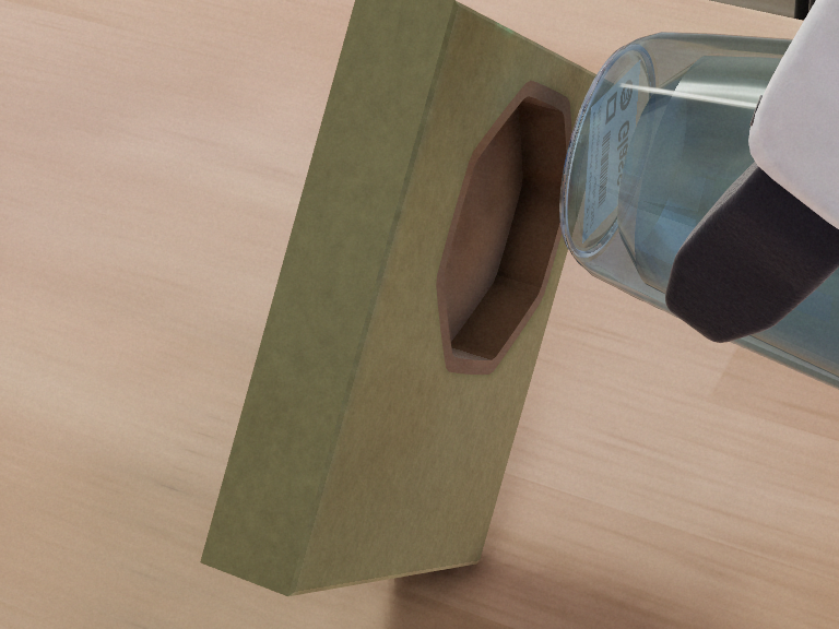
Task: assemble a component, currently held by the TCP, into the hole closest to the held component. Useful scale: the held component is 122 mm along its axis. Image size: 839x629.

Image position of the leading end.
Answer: (605, 150)

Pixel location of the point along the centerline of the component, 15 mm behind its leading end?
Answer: (670, 167)

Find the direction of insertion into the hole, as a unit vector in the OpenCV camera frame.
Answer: [-0.88, -0.27, 0.40]

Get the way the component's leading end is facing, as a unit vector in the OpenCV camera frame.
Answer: [-0.88, -0.28, 0.39]

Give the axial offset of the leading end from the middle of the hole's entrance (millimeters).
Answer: 12

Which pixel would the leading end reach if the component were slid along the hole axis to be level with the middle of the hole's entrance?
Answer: (554, 137)

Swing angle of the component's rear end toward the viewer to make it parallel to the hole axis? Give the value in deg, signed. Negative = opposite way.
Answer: 1

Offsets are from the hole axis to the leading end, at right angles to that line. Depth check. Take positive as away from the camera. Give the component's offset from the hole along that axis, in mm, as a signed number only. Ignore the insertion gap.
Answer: +11

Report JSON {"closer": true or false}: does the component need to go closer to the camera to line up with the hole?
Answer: {"closer": true}

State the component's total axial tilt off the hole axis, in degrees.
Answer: 1
